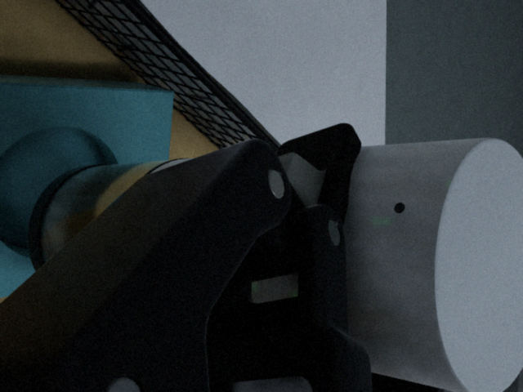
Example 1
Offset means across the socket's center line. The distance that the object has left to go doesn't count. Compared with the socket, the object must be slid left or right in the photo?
Left
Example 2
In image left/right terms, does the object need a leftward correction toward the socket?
Yes
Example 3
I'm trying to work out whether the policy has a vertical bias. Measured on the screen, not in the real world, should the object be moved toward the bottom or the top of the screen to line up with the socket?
Top
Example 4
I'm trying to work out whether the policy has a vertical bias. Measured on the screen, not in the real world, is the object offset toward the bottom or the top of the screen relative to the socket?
Bottom
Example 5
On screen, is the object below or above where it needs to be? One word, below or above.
below
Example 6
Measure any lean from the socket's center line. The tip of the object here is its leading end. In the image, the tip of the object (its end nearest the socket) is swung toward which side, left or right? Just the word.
left
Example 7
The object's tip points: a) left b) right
a
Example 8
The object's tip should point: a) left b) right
b
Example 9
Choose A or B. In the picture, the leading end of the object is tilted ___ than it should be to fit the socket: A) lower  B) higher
A
